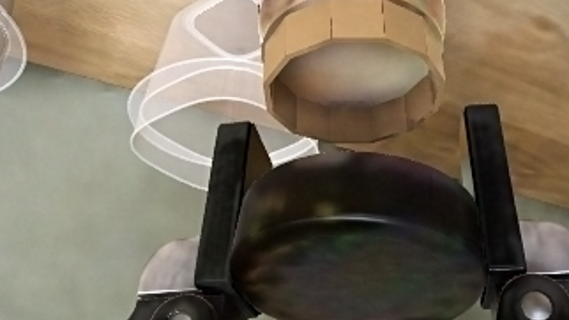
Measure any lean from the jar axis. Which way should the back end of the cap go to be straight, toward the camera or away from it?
Away from the camera, by 7°.

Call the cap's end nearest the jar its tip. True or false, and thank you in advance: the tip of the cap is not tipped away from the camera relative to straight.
False

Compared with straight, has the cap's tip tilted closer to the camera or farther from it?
Farther from the camera.

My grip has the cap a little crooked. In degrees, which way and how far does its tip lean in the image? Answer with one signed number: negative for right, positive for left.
-5°
